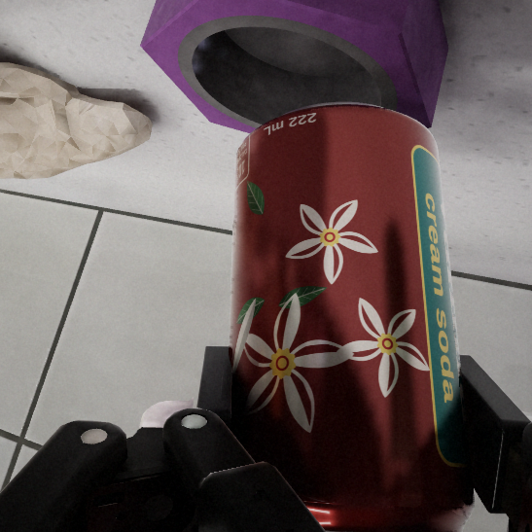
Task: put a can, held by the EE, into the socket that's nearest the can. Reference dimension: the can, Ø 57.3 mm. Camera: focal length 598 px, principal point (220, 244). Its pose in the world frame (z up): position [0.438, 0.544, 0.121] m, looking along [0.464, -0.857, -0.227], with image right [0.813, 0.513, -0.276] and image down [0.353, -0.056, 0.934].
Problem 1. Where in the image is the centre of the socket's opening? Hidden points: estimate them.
(284, 88)

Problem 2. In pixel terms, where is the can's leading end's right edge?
(414, 149)

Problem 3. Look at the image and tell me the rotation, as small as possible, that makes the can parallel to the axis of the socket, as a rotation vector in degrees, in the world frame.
[14, -8, 0]

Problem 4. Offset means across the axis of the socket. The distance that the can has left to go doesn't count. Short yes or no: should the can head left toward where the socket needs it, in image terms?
Yes

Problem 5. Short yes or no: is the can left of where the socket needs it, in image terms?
No

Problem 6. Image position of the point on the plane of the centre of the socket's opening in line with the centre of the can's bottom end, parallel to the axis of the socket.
(345, 98)

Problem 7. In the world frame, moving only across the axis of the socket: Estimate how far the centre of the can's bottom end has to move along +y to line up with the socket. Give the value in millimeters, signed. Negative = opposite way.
-12.8

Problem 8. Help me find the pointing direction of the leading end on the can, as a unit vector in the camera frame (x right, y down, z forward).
[0.04, -0.93, 0.36]

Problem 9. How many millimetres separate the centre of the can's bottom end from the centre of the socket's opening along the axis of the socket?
16.0 mm

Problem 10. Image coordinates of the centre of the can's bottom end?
(332, 146)

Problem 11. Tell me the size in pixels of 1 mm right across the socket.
3.3

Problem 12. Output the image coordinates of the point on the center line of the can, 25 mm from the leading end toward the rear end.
(335, 224)

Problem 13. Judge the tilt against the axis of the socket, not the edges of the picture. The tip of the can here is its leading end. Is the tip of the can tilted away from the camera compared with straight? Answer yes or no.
yes

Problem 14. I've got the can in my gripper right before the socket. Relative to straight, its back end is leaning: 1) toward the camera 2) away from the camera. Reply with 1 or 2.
1

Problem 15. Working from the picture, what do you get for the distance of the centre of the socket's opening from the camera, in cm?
19.1 cm

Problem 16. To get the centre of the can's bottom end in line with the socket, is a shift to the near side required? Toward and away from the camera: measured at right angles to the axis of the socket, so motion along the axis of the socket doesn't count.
No

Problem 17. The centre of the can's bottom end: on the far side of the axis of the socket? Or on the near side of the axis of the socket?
Near side

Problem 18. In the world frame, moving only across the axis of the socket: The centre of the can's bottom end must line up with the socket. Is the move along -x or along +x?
-x

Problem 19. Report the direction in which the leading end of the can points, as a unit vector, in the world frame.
[-0.13, -0.23, -0.96]

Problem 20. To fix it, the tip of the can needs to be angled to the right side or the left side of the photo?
It needs to be angled to the right side.

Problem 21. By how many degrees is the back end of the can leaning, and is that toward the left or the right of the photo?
14°, toward the right.

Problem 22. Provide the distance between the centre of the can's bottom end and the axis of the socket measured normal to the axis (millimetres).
18.9 mm

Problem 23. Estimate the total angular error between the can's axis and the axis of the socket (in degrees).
16°
